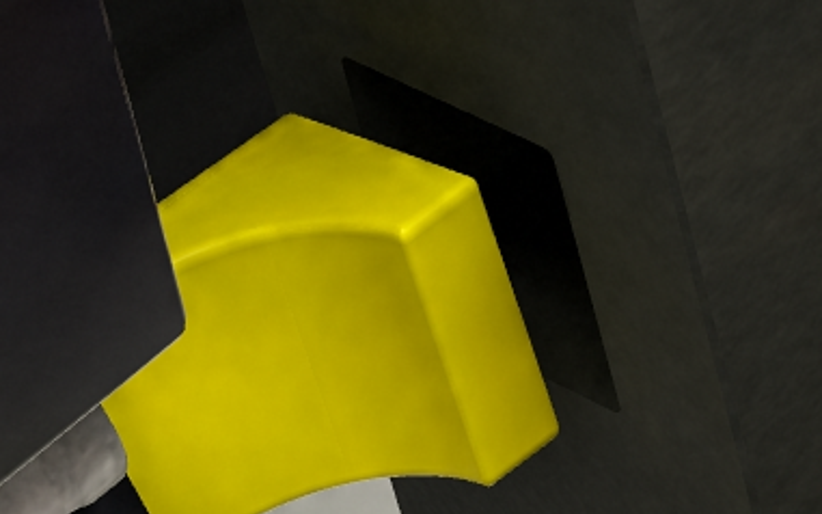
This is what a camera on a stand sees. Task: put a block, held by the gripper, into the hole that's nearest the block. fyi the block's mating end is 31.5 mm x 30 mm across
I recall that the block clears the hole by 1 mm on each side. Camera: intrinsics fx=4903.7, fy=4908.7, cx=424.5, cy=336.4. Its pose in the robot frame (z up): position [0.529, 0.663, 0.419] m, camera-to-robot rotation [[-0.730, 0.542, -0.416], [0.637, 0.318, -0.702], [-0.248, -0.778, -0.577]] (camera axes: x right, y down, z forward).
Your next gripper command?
Turn the block 5° clockwise, as seen from its tail end. Then slide it straight in.
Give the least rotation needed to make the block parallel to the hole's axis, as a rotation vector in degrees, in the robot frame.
[0, 1, -1]
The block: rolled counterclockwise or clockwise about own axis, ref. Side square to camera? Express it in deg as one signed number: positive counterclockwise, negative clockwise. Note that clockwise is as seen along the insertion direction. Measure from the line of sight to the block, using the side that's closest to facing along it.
-35
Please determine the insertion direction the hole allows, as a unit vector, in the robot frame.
[-1.00, 0.00, 0.00]
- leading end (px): [427, 271]
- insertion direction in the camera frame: [0.73, -0.54, 0.42]
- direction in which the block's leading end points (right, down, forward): [0.73, -0.54, 0.43]
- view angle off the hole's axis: 64°
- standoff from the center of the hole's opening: 6.4 mm
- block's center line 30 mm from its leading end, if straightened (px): [193, 442]
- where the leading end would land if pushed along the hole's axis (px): [475, 235]
